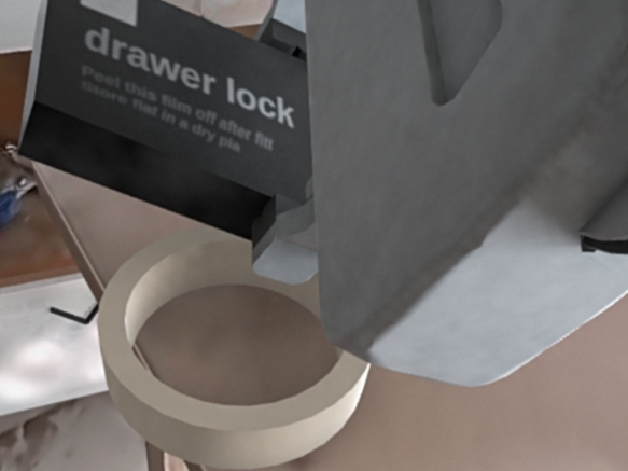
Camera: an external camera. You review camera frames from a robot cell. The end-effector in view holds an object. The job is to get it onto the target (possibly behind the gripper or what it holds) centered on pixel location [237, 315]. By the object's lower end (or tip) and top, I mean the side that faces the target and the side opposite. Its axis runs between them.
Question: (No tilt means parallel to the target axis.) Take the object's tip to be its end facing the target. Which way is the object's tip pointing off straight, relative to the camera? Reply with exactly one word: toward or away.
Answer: away

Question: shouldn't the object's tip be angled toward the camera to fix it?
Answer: yes

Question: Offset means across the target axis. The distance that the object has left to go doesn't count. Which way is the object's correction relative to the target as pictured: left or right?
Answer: Left

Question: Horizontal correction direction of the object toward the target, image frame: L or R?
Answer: L

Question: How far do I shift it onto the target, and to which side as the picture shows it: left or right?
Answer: 5.2 mm to the left

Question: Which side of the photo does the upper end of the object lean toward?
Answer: The right.

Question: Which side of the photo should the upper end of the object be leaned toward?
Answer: The left.

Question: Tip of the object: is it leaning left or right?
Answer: Left.

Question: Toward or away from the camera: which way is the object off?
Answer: Away from the camera

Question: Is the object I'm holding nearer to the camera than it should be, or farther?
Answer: It's farther than it should be.
